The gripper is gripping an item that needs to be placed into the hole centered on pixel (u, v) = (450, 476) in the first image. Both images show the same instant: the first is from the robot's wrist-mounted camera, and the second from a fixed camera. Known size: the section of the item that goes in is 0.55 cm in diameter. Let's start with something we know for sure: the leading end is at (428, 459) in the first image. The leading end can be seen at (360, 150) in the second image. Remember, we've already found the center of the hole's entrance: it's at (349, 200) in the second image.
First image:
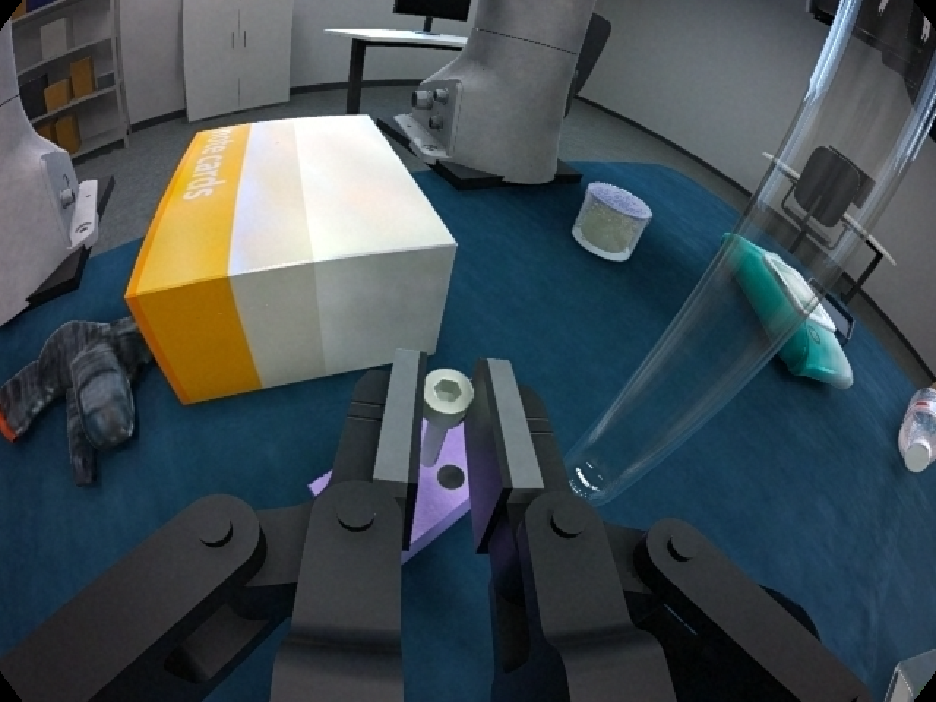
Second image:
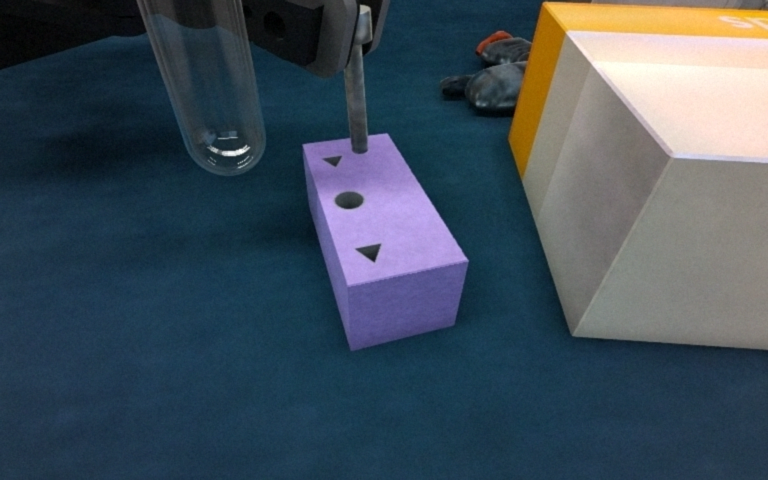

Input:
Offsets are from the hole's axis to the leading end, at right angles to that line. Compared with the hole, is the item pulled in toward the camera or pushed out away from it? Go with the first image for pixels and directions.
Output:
Pulled in

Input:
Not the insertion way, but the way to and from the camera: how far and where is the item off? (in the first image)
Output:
3.1 mm too close to the camera

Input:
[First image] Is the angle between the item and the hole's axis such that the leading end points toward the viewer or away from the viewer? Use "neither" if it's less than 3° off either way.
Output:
away

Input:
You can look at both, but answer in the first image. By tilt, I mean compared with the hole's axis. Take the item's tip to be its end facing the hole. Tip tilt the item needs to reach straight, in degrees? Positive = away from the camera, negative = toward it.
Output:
-4°
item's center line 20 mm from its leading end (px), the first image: (435, 432)
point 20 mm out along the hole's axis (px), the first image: (461, 451)
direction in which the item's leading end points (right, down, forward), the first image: [-0.19, 0.60, 0.78]
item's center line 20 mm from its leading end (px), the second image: (355, 90)
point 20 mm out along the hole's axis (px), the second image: (347, 147)
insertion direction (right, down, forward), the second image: [-0.02, 0.74, 0.68]
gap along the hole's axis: 14.0 mm
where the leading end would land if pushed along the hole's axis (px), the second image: (360, 185)
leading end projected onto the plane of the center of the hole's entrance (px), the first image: (423, 476)

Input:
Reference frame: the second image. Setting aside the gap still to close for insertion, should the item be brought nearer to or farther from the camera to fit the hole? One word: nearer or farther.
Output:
nearer
